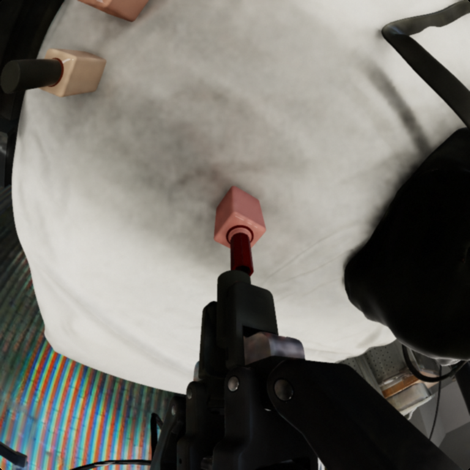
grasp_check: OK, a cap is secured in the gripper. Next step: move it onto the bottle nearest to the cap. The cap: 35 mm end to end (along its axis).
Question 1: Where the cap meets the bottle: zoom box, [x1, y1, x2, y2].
[180, 220, 280, 320]
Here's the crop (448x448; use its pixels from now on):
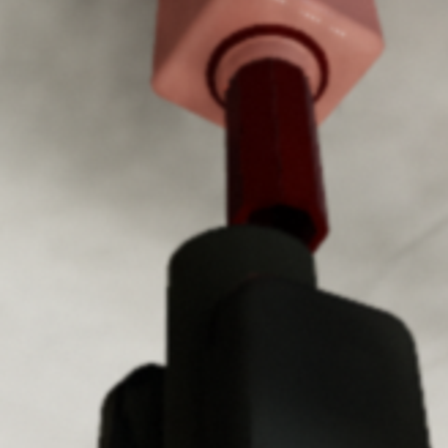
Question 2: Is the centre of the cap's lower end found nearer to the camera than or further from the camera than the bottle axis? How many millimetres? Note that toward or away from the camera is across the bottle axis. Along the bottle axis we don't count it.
nearer, 4.2 mm
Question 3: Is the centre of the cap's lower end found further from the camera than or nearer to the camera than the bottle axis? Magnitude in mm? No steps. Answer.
nearer, 4.2 mm
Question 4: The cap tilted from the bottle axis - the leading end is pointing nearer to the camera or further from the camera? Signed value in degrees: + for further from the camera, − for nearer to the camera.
-5
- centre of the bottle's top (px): (278, 231)
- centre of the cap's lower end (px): (241, 269)
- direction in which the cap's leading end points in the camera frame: [-0.03, -0.66, 0.75]
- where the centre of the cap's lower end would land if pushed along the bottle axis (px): (239, 209)
